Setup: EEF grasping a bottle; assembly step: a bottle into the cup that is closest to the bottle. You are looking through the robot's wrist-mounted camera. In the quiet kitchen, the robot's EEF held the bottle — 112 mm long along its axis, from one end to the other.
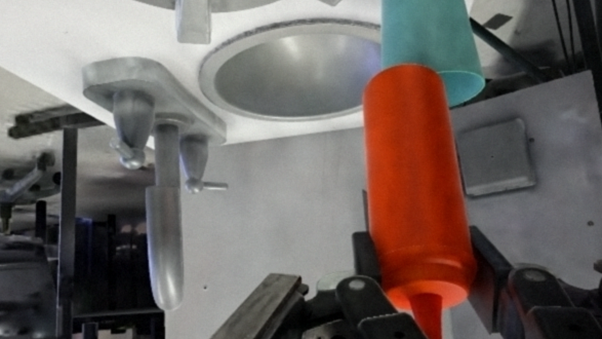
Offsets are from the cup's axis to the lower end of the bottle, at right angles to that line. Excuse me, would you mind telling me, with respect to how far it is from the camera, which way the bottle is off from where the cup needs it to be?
Too near the camera
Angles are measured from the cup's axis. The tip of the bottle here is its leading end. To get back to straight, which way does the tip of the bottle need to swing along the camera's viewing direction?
Toward the camera
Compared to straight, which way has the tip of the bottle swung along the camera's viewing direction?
Away from the camera
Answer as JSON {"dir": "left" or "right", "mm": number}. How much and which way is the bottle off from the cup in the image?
{"dir": "left", "mm": 12.8}
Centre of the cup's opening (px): (432, 94)
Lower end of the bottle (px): (402, 94)
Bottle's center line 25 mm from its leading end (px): (407, 138)
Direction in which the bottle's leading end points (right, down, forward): [0.04, -0.85, 0.53]
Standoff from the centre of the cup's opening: 8.3 mm
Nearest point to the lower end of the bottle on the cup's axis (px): (434, 110)
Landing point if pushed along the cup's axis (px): (400, 76)
